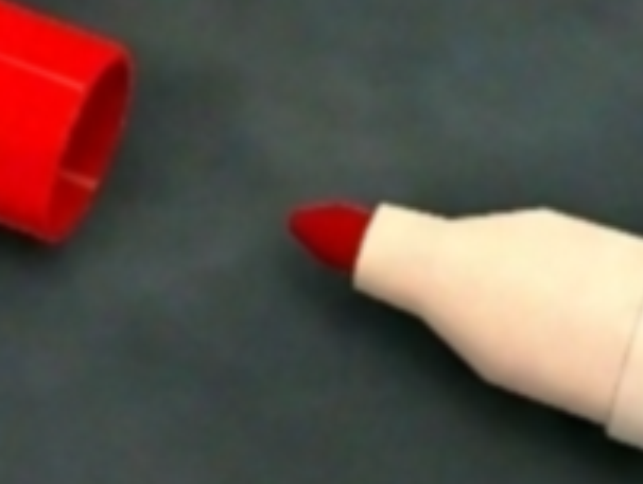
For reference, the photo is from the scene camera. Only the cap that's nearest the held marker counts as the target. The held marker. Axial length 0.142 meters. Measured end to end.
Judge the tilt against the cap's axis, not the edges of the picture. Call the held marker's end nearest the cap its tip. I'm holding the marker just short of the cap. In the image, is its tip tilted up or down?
Down
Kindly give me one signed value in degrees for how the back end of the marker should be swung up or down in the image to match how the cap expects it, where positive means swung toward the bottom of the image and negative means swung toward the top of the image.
+2.2°
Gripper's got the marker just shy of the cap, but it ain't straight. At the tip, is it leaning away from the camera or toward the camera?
Away
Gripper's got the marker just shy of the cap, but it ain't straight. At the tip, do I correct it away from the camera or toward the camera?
Toward
